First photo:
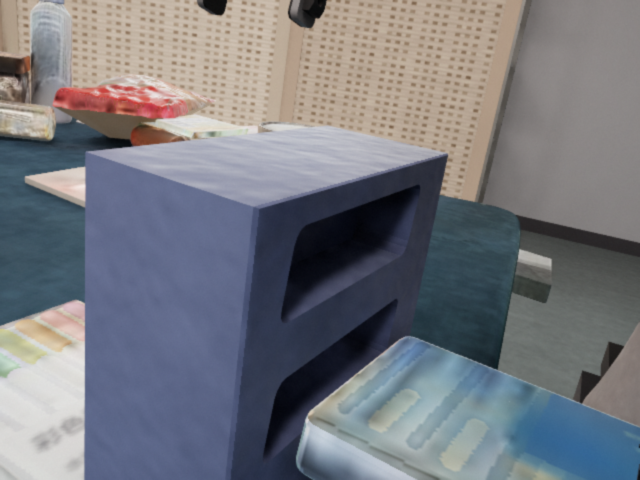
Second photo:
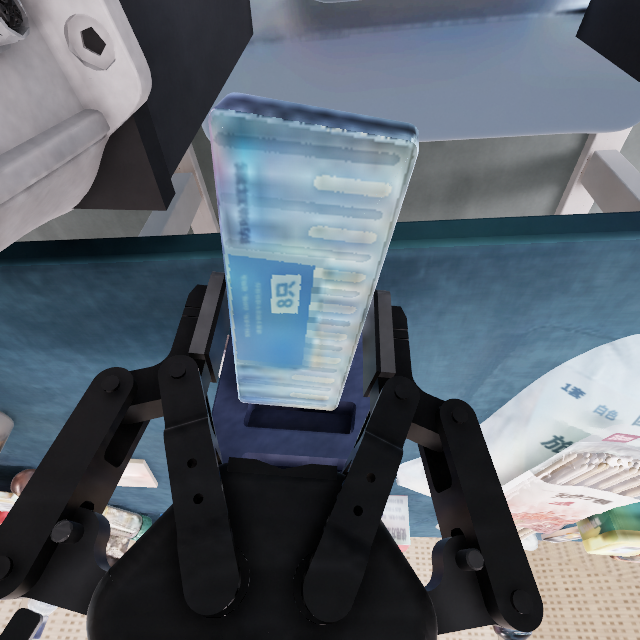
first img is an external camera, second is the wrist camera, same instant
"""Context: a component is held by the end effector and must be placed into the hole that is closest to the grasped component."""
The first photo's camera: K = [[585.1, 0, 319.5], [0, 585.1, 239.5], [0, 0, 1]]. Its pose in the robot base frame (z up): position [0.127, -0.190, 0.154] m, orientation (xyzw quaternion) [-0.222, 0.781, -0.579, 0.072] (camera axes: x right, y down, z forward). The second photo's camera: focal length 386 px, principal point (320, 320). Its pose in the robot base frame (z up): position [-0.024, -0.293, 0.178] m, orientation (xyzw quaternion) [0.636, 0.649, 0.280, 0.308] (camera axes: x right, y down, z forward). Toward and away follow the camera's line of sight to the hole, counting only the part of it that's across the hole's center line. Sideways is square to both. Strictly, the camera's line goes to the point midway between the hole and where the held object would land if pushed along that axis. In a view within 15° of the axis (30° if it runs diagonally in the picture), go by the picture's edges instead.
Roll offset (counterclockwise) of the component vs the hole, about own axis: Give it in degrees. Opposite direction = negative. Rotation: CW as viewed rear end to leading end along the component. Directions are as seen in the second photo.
0

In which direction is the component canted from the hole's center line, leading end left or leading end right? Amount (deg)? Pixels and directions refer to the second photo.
left, 1°

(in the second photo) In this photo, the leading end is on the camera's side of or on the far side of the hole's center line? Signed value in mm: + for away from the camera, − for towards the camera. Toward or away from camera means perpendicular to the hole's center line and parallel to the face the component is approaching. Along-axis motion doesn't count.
+8.6

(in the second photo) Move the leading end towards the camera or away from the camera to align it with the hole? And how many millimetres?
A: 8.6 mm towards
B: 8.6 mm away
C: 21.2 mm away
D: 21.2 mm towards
A

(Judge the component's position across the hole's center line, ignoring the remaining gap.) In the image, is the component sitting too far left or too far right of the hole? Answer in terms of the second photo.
Left
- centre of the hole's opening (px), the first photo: (340, 369)
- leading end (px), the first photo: (352, 391)
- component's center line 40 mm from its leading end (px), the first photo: (508, 465)
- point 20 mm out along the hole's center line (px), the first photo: (417, 403)
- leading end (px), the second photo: (291, 397)
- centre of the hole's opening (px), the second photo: (301, 413)
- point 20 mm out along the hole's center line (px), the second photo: (304, 395)
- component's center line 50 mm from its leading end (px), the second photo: (297, 342)
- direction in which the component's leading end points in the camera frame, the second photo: [-0.11, 0.65, 0.75]
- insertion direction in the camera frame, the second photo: [-0.10, 0.65, 0.76]
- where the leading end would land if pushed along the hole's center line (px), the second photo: (290, 398)
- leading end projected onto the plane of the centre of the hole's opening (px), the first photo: (348, 389)
